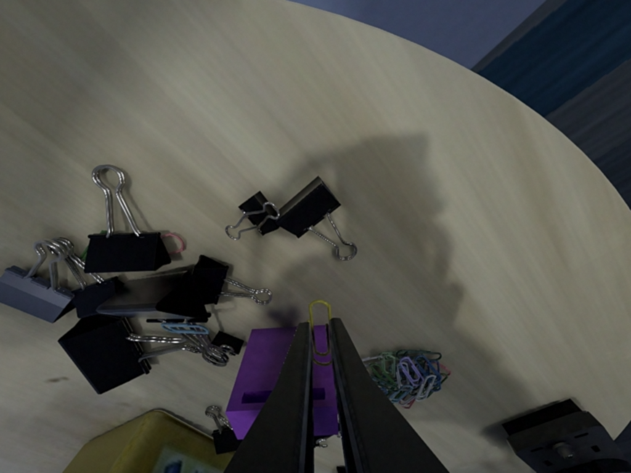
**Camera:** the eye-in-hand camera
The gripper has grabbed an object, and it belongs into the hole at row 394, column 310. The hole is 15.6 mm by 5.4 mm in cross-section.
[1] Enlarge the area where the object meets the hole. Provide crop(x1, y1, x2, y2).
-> crop(290, 290, 440, 440)
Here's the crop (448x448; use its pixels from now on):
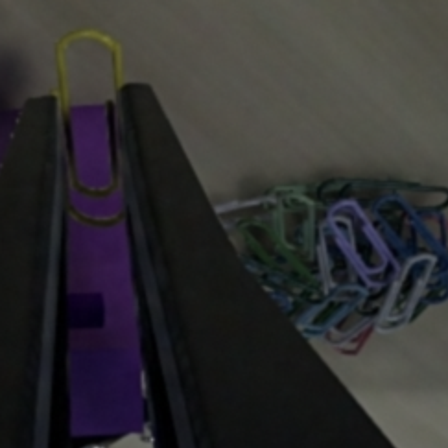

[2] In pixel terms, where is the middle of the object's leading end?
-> (98, 225)

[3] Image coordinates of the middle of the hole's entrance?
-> (59, 311)

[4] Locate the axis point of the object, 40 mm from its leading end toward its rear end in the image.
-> (81, 36)

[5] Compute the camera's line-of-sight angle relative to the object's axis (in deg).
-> 35.9 degrees

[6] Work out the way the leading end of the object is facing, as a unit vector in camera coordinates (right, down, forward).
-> [0.07, 0.92, 0.38]

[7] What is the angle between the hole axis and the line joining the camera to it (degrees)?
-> 28.2 degrees

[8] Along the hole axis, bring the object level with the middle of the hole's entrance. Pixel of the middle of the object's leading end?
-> (102, 270)

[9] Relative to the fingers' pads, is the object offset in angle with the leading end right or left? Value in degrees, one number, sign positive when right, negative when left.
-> 0.8

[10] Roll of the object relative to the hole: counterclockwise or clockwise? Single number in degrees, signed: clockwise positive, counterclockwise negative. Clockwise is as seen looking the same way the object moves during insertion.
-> 8.7

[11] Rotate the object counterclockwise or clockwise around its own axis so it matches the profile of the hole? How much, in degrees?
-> counterclockwise, 8.7 degrees

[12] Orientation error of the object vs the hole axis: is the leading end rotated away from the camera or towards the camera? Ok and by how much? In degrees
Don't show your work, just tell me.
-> towards, 2.8 degrees

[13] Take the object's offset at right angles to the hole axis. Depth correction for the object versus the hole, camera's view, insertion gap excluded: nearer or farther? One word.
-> nearer

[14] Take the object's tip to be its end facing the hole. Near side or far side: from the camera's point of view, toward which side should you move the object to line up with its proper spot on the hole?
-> Near side

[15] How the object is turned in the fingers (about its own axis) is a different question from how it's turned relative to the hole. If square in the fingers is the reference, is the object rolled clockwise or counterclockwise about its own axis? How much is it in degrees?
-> clockwise, 10.4 degrees
